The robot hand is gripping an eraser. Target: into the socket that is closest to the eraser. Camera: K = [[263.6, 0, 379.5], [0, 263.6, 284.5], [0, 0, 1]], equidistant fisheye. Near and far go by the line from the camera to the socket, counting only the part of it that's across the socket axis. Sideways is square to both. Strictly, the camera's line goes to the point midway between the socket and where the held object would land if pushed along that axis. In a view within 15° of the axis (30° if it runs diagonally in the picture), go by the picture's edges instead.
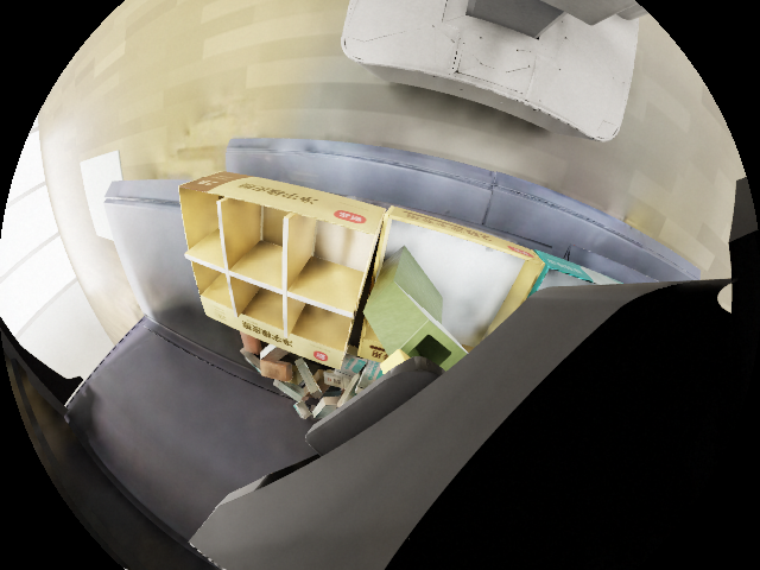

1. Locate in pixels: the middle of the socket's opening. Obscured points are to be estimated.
(430, 354)
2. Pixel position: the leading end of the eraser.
(403, 367)
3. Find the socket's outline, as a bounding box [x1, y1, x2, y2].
[406, 333, 452, 372]
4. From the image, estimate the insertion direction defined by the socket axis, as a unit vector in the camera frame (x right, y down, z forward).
[-0.35, -0.43, 0.83]
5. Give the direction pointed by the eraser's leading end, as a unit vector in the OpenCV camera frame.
[-0.25, -0.37, 0.89]
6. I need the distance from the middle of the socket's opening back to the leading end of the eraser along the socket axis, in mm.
3.2 mm
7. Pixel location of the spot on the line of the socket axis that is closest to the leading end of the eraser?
(433, 357)
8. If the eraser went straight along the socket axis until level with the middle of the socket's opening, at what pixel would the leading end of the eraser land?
(400, 363)
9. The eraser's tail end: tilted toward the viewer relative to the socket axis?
Yes
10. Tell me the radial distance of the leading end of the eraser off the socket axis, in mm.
19.0 mm
